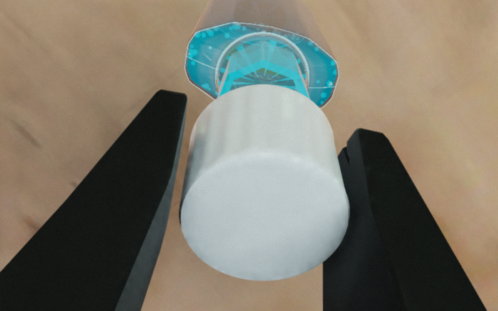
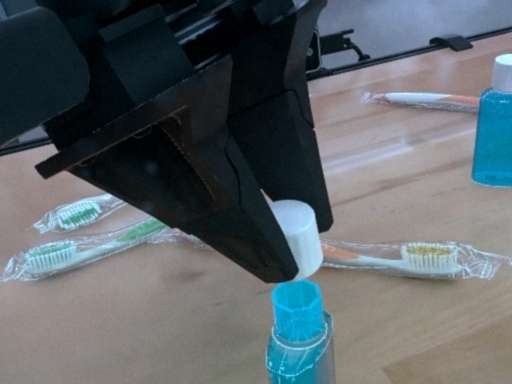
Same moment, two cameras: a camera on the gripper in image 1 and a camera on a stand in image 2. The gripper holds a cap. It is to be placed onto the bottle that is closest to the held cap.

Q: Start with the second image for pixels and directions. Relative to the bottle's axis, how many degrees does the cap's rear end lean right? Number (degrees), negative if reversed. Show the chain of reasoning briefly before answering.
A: Leading end at x=289, y=261
10 mm back along its center line: x=284, y=237
If it were straight, that would be at x=287, y=237
The difference has a component of 2.5 px left
At about 3.02 px/mm, that's 2.5 / 3.02 = 0.8 mm
Its rear end leans asin(0.8 / 10) = 5° that way, so its leading end points right
So: -5

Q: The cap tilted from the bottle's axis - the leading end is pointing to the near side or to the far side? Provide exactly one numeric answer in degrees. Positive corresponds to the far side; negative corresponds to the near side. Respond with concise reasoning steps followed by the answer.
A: If it were straight, the cap would be seen about 52° from end-on
It's seen about 53° from end-on
Its rear end leans 53 - 52 = 1° to the far side, so its leading end points to the near side
So: -1

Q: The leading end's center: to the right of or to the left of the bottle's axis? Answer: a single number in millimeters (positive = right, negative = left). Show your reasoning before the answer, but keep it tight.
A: Leading end at x=289, y=261, bottle at x=296, y=294
Gap along the axis ≈ 14.0 mm
Pushed straight on, it lands at x=292, y=293
Its miss has a component of 4.2 px left
Scale that way ≈ 2.85 px/mm
Offset = 4.2 / 2.85 = 1.5 mm
So: -1.5

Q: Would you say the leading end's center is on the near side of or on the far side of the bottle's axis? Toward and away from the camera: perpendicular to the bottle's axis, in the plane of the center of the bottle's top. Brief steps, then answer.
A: The second image: leading end at x=289, y=261, bottle at x=296, y=294
The first image: leading end at x=261, y=148, bottle at x=263, y=106
Let g be the gap along the axis, d the offset away from the second image's camera, and s the offset to the right in the second image
s ≈ -1.5 mm
In the second image it looks 11.2 mm out along the axis: 0.76 g + 0.65 d = 11.2
In the first image it looks -0.5 mm across the axis (right is positive): -0.97 d - 0.26 s = -0.5
Solving: g = 14.0 mm, d = 0.9 mm
So: Far side
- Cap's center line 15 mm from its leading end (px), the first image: x=263, y=208
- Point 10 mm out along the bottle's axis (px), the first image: x=264, y=129
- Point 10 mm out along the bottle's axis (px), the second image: x=294, y=272
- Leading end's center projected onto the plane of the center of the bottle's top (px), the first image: x=261, y=114

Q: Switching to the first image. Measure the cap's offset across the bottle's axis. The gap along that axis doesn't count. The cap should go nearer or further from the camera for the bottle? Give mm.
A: Nearer, 1.6 mm.

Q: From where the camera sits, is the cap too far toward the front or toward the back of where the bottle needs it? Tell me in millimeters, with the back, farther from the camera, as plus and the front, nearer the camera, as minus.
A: +1.6 mm
